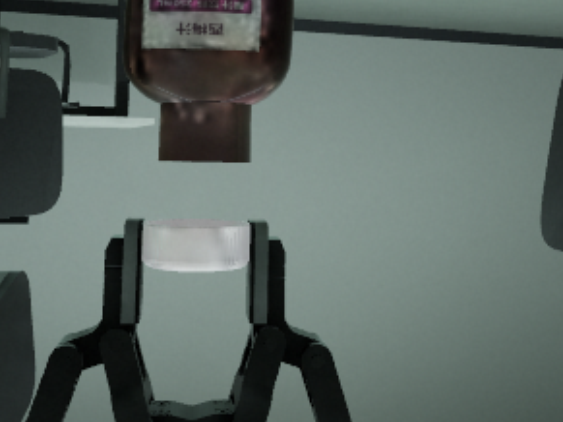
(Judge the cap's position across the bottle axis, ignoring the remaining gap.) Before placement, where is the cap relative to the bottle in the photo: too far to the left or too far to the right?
It's too far to the left.
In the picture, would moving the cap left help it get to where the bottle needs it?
No
